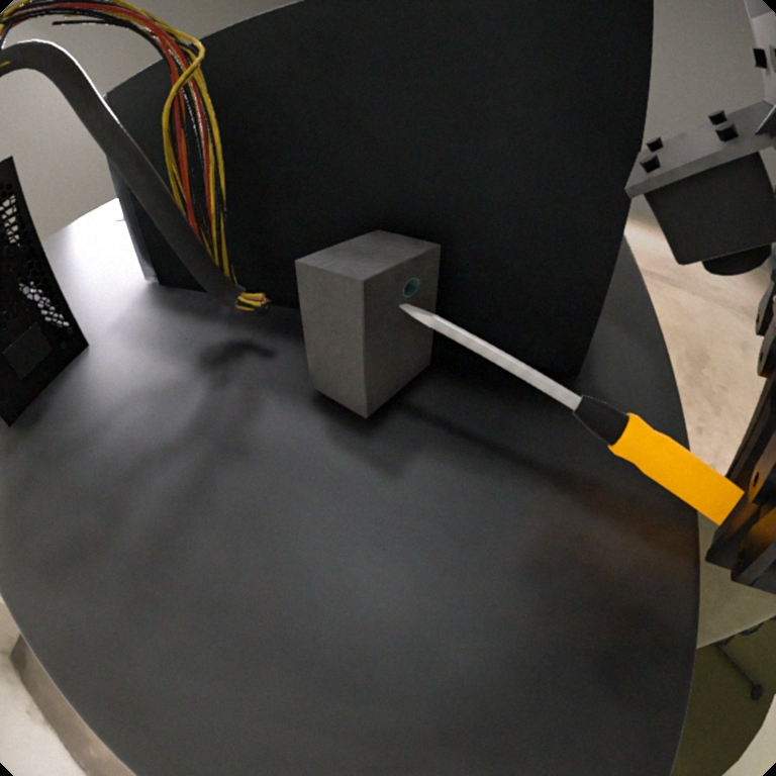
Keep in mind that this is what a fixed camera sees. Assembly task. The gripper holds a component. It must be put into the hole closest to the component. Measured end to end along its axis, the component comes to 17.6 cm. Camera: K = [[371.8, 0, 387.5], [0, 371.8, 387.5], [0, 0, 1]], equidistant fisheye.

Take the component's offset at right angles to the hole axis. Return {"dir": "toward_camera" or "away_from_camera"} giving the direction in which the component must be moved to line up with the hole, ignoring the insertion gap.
{"dir": "away_from_camera"}
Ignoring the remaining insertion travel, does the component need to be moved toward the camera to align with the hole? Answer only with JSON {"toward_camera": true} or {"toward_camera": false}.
{"toward_camera": false}
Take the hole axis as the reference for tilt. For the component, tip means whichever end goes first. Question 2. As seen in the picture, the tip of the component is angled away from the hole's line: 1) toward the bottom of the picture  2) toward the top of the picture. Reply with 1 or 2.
2
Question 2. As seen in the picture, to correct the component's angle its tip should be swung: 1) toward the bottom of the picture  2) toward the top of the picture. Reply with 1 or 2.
1
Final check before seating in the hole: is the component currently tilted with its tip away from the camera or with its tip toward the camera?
It is tilted with its tip 7° toward the camera.
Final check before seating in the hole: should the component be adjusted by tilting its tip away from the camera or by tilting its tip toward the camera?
It should be adjusted by tilting its tip 7° away from the camera.
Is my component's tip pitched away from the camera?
No.
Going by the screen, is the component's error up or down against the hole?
The error is down on the screen.
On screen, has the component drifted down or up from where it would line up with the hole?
Down
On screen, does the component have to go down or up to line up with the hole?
Up
